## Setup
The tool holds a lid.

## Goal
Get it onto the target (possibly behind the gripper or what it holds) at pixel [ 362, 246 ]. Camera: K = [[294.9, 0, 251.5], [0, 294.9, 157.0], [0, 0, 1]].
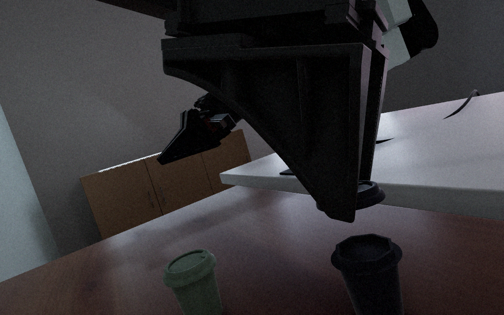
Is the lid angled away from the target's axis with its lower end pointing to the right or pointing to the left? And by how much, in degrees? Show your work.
Lower end at [349, 201]
10 mm back along its center line: [345, 183]
If it were straight, that would be at [345, 183]
The difference has a component of 0.3 px to the right
At about 1.94 px/mm, that's 0.3 / 1.94 = 0.2 mm
Its upper end leans asin(0.2 / 10) = 1° that way, so its lower end points to the left
So: 1° left
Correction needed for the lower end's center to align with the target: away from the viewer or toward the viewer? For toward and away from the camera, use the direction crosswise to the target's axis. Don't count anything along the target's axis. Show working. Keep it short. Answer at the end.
Lower end at [349, 201], target at [362, 246]
Gap along the axis ≈ 22.7 mm
Pushed straight on, it lands at [359, 239]
Its miss has a component of 7.7 px away from the viewer
Scale that way ≈ 0.91 px/mm
Offset = 7.7 / 0.91 = 8.5 mm
So: Toward
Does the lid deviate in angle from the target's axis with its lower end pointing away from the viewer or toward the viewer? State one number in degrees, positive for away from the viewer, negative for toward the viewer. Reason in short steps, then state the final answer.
If it were straight, the lid would be seen about 70° from end-on
It's seen about 74° from end-on
Its upper end leans 74 - 70 = 4° away from the viewer, so its lower end points toward the viewer
So: -4
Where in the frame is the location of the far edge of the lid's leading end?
[347, 193]
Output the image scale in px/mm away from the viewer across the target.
1.0
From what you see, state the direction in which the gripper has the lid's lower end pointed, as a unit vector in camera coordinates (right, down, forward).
[0.24, 0.97, 0.06]
